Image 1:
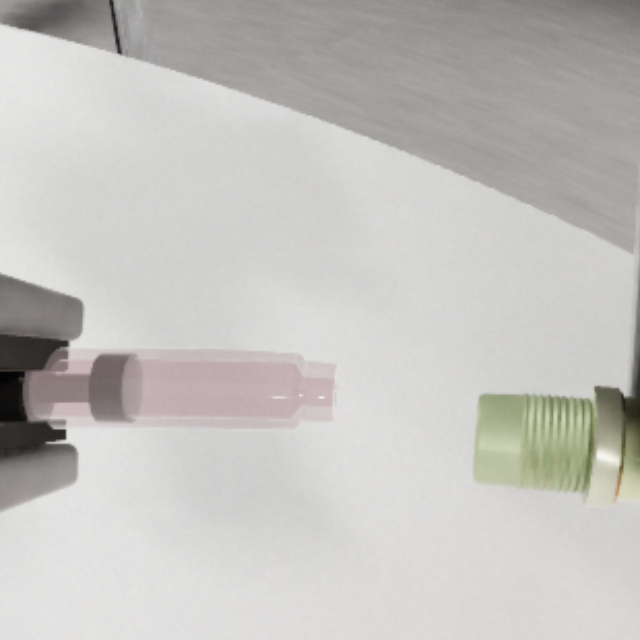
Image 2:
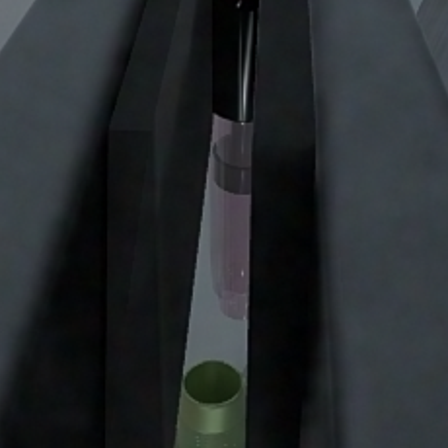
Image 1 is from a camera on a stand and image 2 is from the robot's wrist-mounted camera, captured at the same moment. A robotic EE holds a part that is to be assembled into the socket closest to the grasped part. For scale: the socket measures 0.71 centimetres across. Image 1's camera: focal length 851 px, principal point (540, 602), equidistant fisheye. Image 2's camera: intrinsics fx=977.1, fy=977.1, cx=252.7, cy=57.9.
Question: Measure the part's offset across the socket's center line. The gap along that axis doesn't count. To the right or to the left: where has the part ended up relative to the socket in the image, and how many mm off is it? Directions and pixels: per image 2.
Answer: To the right, 3.5 mm
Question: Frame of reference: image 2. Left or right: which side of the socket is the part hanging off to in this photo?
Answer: right
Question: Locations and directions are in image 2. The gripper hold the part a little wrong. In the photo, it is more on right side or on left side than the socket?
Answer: Right side
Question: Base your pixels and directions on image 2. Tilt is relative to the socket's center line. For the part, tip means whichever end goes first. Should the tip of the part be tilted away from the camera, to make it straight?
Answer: No
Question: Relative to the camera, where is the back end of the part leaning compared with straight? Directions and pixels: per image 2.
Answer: Toward the camera
